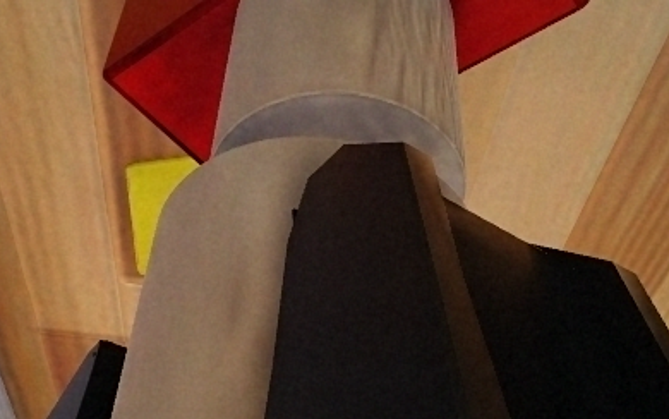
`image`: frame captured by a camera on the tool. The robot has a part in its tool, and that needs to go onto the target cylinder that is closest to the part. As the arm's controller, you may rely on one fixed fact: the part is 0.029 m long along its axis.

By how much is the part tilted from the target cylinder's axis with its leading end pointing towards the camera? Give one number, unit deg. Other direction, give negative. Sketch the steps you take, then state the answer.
If it were straight, the part would be seen about 50° from end-on
It's seen about 49° from end-on
Its tail end leans 50 - 49 = 1° towards the camera, so its leading end points away from the camera
Answer: -1
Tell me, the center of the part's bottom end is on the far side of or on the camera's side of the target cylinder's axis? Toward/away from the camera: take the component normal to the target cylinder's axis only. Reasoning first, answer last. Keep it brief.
Leading end at [315, 254], target cylinder at [334, 196]
Gap along the axis ≈ 16.7 mm
Pushed straight on, it lands at [323, 127]
Its miss has a component of 68.7 px towards the camera
Scale that way ≈ 6.94 px/mm
Offset = 68.7 / 6.94 = 9.9 mm
Answer: Camera's side
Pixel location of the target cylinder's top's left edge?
[205, 190]
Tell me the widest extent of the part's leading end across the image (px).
324 px
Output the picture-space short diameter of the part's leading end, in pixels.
214 px
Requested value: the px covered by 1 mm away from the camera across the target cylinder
6.4
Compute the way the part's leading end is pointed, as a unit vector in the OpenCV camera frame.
[0.09, -0.77, 0.64]
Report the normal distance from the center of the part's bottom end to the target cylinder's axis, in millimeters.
10.0 mm
